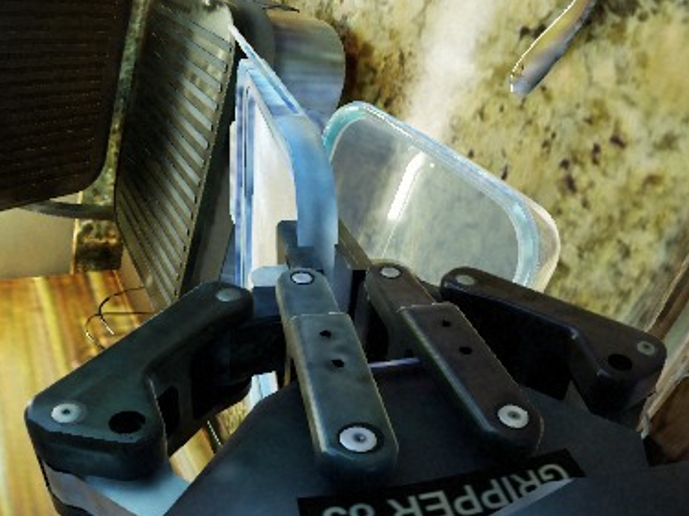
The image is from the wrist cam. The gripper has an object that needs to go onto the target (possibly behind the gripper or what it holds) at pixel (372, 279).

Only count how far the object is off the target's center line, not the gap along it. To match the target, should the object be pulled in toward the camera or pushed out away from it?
Pushed out

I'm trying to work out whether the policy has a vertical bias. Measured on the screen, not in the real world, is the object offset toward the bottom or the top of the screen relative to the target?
Top

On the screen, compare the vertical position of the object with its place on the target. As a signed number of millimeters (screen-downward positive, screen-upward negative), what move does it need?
+12 mm

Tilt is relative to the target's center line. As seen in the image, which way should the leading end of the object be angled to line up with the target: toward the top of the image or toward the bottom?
top

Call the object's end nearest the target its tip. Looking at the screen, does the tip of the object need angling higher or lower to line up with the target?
Higher

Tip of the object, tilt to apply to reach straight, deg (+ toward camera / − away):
-23.4°

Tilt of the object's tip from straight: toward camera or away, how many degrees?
Toward, 23.4°

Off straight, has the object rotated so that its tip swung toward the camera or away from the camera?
Toward the camera
